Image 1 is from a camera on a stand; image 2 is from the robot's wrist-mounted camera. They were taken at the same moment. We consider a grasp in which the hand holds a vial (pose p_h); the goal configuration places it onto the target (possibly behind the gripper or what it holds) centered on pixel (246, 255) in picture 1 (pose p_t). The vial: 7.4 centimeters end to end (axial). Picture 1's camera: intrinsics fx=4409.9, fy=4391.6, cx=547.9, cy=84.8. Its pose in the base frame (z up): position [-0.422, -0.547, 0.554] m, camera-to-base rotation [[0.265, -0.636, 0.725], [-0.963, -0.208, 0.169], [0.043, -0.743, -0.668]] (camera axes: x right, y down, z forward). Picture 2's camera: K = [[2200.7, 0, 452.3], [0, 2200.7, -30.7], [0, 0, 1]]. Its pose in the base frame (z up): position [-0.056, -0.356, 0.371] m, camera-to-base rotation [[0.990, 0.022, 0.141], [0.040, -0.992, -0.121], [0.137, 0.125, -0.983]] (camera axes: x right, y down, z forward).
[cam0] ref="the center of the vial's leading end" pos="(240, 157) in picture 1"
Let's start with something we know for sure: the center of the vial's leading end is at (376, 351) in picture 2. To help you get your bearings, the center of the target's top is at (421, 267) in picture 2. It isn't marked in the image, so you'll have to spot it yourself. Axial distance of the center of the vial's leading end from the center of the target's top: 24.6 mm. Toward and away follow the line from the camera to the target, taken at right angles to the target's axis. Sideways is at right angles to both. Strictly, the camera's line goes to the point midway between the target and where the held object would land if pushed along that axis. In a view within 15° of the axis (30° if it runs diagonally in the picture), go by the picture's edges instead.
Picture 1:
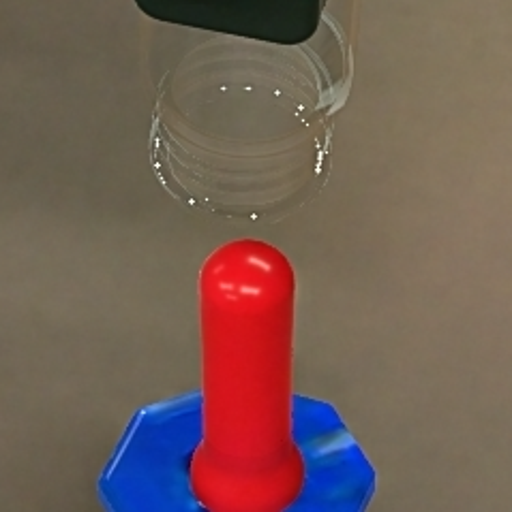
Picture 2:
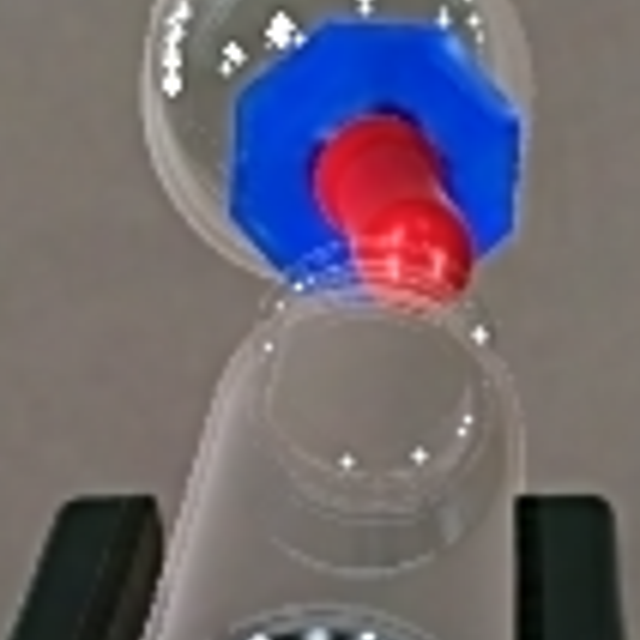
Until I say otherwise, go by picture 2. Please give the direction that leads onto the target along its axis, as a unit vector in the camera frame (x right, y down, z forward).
[-0.14, -0.13, 0.98]

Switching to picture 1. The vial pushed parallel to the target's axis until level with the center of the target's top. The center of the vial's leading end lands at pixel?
(240, 295)

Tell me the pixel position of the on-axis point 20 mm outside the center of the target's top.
(246, 144)

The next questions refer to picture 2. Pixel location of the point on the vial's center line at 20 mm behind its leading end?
(365, 442)

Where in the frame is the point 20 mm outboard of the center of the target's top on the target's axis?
(447, 320)

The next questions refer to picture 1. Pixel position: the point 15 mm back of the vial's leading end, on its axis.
(245, 85)

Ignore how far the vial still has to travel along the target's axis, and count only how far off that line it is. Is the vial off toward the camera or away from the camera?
toward the camera

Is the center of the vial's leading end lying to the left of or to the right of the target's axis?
Left

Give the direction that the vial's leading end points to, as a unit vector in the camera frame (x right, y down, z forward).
[-0.10, 0.62, 0.78]

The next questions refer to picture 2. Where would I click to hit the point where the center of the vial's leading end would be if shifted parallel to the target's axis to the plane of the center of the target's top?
(352, 281)

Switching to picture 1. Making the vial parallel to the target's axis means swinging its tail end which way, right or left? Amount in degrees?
3° left

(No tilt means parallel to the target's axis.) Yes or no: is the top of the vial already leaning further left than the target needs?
no

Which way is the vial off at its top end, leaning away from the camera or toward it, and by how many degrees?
Toward the camera, 10°
